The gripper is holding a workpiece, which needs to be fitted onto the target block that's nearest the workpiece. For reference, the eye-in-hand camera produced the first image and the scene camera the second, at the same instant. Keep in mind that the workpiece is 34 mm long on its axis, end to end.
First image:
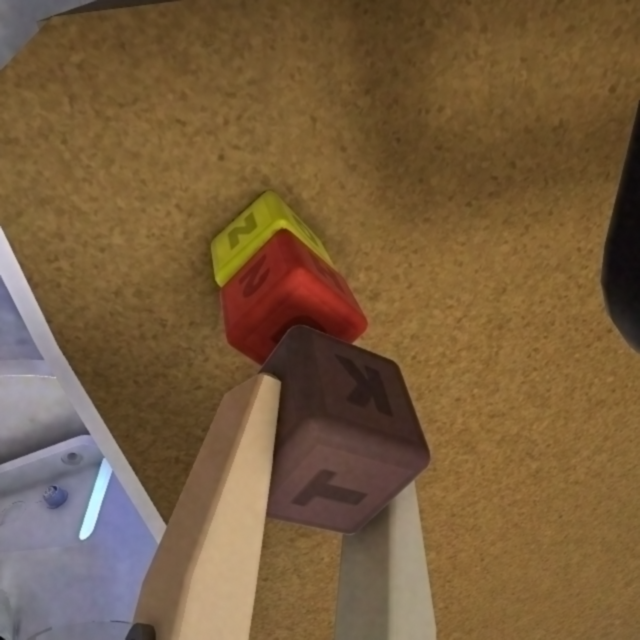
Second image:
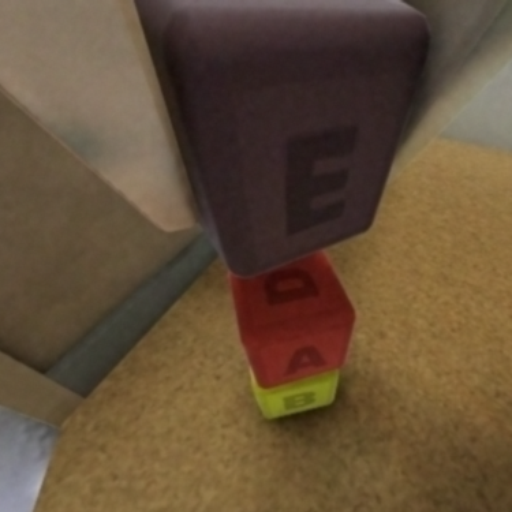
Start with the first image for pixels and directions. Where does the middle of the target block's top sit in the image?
[300, 336]

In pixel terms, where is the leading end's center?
[315, 381]

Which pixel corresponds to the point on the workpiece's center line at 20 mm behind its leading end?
[326, 439]

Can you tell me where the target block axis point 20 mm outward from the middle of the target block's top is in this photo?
[314, 376]

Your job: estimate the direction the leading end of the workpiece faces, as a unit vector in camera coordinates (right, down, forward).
[-0.14, -0.63, 0.77]

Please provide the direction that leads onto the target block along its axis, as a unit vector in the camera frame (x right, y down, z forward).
[-0.22, -0.53, 0.82]

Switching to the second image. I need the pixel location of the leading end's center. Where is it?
[275, 211]

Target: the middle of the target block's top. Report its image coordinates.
[288, 284]

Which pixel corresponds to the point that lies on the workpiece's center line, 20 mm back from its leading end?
[269, 108]

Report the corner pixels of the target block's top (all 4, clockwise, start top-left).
[227, 260], [321, 245], [356, 312], [243, 339]

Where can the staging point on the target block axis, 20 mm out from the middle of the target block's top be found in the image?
[283, 226]

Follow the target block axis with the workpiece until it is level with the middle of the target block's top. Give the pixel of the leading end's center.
[283, 284]

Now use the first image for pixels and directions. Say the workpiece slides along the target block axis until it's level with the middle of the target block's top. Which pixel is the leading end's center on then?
[298, 332]

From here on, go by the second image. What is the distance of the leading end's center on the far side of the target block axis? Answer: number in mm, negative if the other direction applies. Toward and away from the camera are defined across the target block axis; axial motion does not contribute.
0

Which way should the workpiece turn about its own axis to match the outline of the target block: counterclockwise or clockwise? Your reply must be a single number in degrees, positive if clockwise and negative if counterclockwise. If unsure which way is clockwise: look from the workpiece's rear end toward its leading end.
15

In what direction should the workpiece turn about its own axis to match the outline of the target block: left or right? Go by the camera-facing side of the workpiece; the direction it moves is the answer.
Left

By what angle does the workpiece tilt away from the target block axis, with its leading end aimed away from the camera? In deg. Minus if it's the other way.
7

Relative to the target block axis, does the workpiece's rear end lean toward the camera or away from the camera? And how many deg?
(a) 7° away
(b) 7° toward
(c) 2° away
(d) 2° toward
b

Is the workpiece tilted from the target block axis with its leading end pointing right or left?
Left

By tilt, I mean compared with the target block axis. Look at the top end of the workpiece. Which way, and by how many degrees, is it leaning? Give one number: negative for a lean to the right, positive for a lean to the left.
-3°

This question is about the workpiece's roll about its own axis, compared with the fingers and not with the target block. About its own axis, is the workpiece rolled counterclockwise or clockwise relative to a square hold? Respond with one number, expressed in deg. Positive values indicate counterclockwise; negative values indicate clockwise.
6

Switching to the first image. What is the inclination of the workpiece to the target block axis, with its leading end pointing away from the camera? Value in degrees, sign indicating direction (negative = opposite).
-5

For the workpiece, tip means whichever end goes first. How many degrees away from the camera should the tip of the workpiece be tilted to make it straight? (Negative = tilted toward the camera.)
5°

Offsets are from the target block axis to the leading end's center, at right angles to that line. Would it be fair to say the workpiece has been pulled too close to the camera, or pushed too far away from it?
pulled

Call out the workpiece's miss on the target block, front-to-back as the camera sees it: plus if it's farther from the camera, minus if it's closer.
-2 mm
